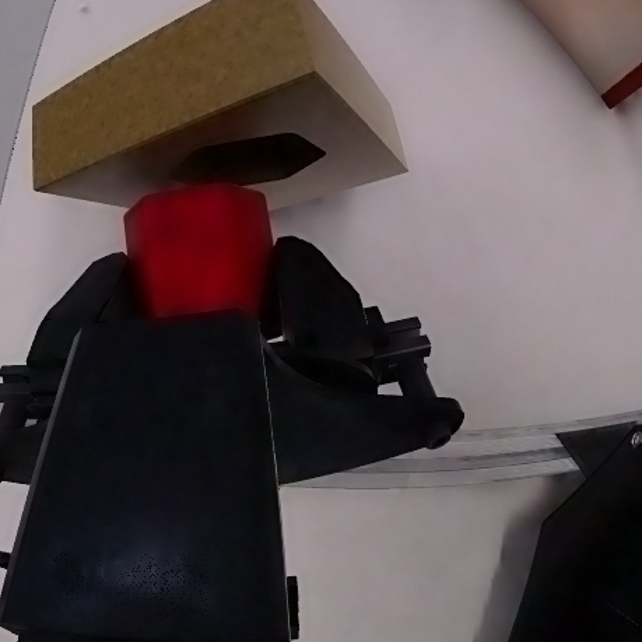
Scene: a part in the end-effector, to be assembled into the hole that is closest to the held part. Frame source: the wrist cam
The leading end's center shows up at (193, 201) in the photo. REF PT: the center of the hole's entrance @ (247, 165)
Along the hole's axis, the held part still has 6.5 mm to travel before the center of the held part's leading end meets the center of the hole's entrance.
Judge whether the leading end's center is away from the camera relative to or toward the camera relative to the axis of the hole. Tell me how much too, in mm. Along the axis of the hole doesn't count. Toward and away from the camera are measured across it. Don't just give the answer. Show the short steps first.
Leading end at (193, 201), hole at (247, 165)
Gap along the axis ≈ 6.5 mm
Pushed straight in, it lands at (190, 180)
Its miss has a component of 6.5 px away from the camera
Scale that way ≈ 1.04 px/mm
Offset = 6.5 / 1.04 = 6.2 mm
=> Away, 6.2 mm

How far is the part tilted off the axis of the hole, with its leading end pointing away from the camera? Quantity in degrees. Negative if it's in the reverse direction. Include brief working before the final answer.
If it were straight, the part would be seen about 75° from end-on
It's seen about 77° from end-on
Its tail end leans 77 - 75 = 2° away from the camera, so its leading end points toward the camera
=> -2
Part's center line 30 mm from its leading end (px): (207, 303)
